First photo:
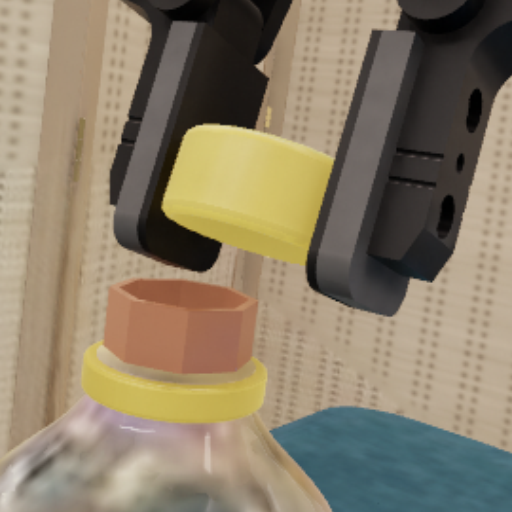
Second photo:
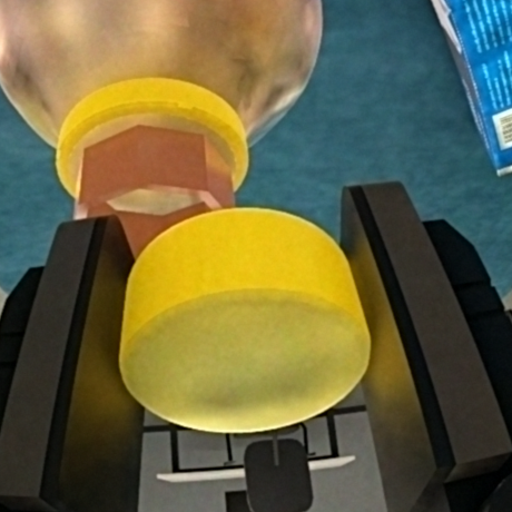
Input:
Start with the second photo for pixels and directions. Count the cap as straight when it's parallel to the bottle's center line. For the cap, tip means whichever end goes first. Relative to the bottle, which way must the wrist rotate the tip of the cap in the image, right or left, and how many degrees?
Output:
Left, 2.0 degrees
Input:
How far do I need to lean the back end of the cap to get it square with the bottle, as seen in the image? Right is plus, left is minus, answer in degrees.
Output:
2.0°
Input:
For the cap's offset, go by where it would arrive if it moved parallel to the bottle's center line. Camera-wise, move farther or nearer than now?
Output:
Farther
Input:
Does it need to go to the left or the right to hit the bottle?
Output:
left
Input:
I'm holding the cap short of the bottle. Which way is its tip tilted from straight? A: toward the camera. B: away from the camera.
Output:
B
